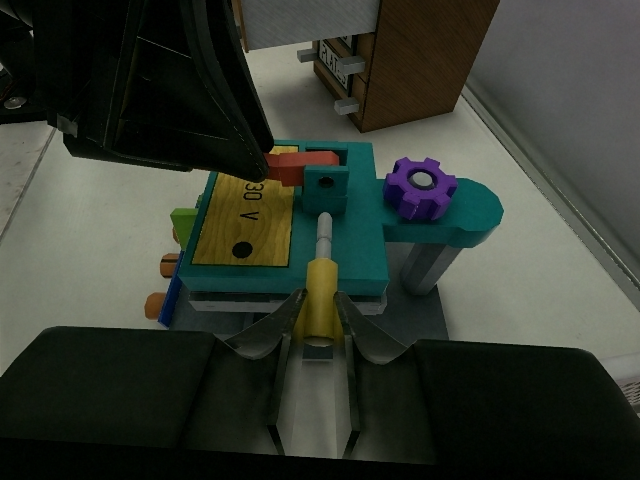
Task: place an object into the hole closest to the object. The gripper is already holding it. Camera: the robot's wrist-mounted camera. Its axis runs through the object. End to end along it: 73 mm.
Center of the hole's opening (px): (326, 184)
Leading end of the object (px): (325, 214)
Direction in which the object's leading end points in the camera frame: [0.05, -0.82, 0.58]
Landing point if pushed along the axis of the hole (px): (326, 181)
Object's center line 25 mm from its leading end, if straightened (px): (324, 251)
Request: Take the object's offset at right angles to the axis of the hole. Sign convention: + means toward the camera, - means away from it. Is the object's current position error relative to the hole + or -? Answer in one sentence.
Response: The error is +.
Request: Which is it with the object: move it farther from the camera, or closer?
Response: Move it farther from the camera, 2 mm.
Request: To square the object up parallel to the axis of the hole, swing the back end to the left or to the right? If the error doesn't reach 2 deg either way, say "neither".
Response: neither
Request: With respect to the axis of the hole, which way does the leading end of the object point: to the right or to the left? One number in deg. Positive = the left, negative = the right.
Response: -1
